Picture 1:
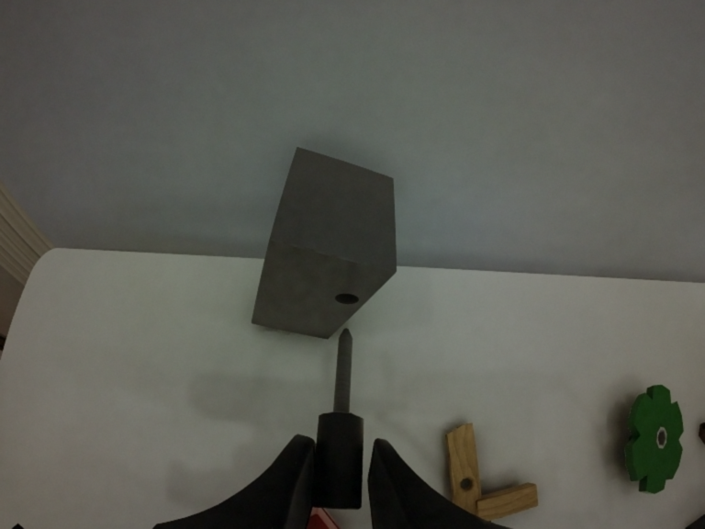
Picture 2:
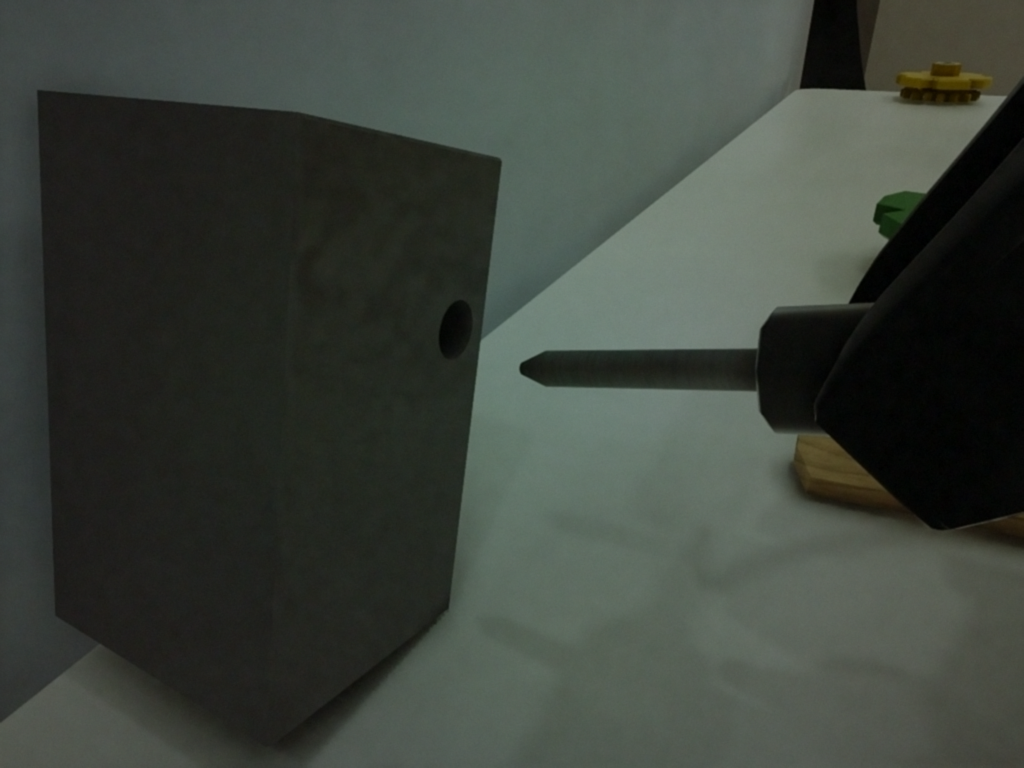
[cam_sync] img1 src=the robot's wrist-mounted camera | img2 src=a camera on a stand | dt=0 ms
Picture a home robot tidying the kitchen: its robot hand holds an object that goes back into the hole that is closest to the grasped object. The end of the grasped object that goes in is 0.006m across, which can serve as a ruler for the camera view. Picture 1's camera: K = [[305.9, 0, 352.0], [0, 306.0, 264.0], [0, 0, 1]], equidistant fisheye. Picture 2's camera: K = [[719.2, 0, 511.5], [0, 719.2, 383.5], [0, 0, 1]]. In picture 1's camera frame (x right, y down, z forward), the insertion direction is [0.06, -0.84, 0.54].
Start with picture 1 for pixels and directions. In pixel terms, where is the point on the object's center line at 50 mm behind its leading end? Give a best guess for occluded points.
(339, 443)
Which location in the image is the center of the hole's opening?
(346, 299)
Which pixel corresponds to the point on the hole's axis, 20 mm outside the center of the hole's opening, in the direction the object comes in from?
(343, 342)
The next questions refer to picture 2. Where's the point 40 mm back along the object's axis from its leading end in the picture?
(768, 370)
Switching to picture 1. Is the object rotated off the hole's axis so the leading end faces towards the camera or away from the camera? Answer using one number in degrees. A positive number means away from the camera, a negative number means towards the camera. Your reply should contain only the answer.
14
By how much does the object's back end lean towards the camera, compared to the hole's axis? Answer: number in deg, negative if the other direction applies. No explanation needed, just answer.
14
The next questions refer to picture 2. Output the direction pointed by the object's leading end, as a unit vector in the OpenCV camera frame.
[-0.84, -0.02, 0.54]
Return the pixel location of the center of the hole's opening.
(456, 330)
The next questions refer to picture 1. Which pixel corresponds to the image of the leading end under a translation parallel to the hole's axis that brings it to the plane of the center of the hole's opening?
(348, 303)
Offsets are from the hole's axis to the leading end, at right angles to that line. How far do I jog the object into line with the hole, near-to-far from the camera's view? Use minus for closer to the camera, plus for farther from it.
-4.8 mm
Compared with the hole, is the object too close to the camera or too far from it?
Too far
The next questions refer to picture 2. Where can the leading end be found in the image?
(521, 368)
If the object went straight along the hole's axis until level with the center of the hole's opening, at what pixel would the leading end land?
(460, 353)
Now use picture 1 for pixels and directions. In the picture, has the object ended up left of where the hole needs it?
No
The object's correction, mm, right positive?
-0.7 mm
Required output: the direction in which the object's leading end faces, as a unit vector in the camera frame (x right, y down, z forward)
[0.04, -0.69, 0.72]
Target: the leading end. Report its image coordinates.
(346, 329)
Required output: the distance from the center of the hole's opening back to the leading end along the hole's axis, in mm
12.2 mm
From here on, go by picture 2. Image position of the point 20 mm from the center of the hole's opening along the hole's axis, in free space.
(561, 354)
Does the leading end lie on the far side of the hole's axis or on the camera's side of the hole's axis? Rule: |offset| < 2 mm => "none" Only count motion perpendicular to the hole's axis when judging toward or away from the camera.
Far side
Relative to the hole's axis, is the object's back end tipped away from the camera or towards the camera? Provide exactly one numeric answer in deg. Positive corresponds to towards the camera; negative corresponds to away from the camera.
7
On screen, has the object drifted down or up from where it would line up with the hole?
Down
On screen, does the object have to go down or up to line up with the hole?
Up
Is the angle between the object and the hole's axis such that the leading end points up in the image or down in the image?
Down
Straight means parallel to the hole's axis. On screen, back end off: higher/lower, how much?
Higher, 12°
